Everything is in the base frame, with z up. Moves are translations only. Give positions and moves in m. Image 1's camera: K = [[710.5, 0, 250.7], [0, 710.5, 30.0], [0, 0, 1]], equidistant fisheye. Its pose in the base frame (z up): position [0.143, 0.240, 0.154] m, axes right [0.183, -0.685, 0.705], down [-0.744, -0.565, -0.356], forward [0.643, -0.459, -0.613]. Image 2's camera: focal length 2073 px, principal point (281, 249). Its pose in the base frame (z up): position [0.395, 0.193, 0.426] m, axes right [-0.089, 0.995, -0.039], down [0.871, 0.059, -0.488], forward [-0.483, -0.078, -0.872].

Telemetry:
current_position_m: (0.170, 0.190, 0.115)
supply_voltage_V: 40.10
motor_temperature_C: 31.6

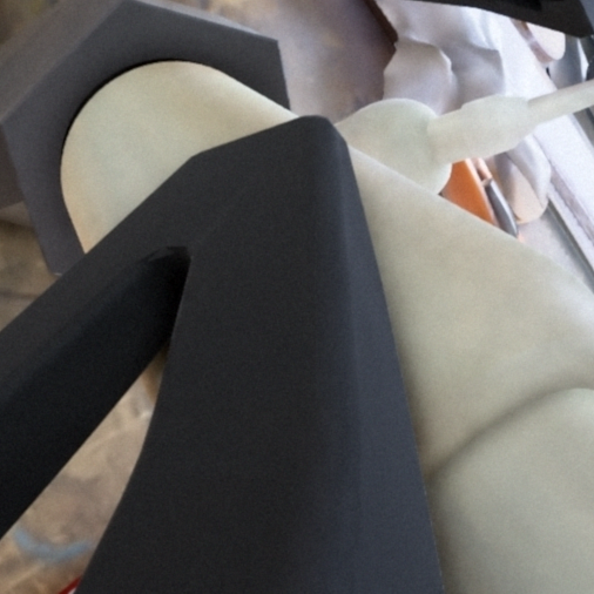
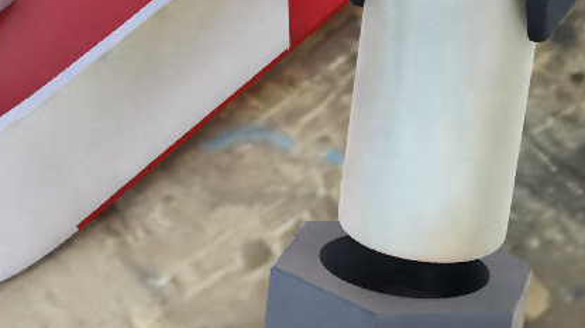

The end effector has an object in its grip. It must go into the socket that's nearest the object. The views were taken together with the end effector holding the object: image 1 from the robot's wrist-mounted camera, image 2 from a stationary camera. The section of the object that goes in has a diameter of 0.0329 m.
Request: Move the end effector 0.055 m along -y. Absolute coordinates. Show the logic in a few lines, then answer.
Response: Now at (0.170, 0.190, 0.115)
Move by (0.000, -0.055, 0.000)
x: 0.170 + 0.000 = 0.170
y: 0.190 - 0.055 = 0.135
z: 0.115 + 0.000 = 0.115
Answer: (0.170, 0.135, 0.115)
